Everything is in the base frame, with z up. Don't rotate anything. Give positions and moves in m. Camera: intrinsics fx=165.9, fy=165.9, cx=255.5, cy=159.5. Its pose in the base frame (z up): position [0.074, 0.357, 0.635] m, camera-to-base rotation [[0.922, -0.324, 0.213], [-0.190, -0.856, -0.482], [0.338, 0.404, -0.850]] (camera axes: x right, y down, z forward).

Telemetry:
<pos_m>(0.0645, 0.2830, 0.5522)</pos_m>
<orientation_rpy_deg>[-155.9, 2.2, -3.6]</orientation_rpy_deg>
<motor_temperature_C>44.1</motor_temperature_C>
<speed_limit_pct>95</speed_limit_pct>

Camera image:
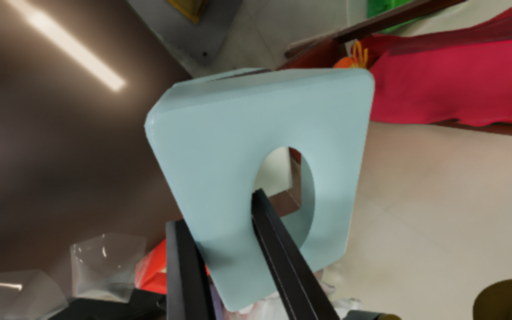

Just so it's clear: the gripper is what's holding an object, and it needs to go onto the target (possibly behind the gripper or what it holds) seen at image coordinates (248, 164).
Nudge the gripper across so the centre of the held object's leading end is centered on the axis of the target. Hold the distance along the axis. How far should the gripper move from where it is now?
(-0.0027, 0.0040, 0.0000)

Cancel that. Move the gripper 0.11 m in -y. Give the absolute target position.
(0.0645, 0.1730, 0.5522)
